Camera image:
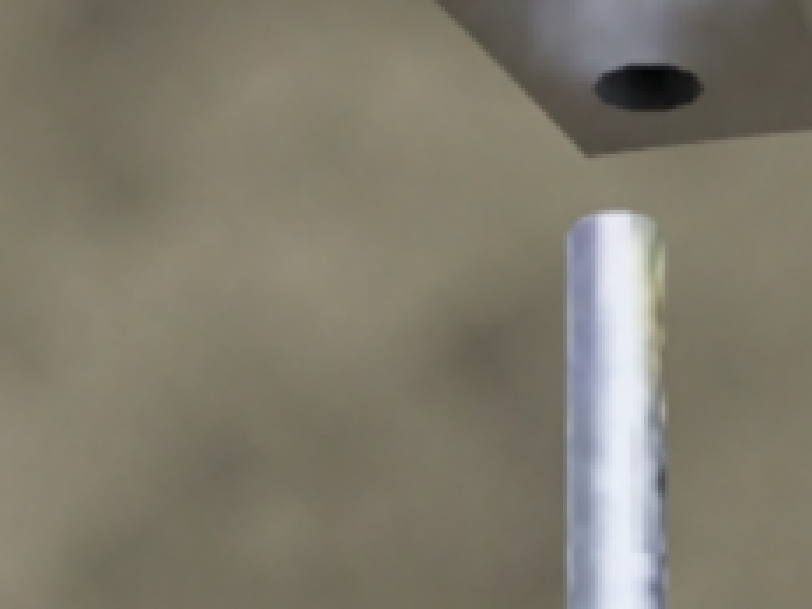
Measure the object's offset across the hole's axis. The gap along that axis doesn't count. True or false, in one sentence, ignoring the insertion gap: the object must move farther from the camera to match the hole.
False, it must not move farther from the camera.
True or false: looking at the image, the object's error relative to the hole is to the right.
False
